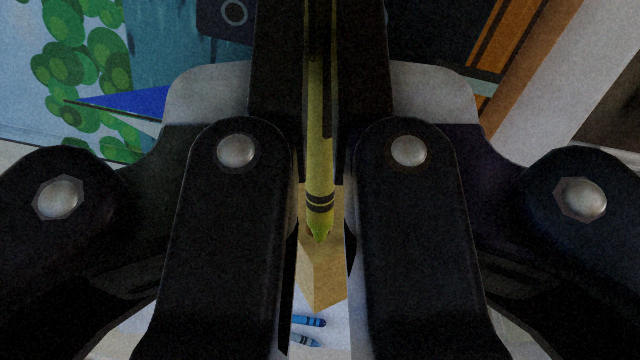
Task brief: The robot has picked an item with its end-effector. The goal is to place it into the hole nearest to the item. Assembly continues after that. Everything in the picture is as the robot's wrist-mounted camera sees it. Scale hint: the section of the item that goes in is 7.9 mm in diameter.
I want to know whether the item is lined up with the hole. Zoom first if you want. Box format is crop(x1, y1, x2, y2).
crop(260, 180, 410, 330)
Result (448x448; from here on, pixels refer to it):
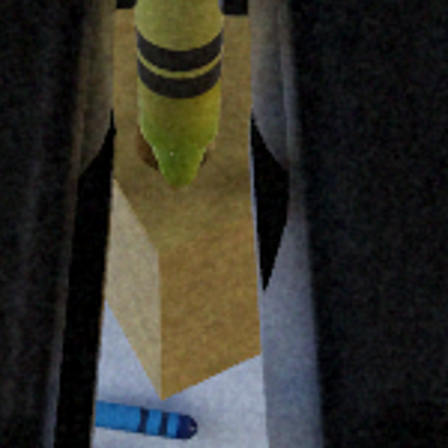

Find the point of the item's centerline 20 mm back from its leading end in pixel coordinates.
[179, 48]

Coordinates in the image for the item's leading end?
[179, 179]

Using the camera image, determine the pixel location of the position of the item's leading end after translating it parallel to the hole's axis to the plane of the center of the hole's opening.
[179, 193]

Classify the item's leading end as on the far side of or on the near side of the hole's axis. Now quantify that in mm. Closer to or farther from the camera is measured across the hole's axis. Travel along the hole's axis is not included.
near side, 7.0 mm

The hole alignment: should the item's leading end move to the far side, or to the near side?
far side

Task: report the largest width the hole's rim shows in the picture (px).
80 px

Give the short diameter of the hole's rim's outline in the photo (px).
62 px

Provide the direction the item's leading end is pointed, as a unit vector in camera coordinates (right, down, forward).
[0.00, 0.71, 0.70]

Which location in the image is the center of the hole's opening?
[174, 141]
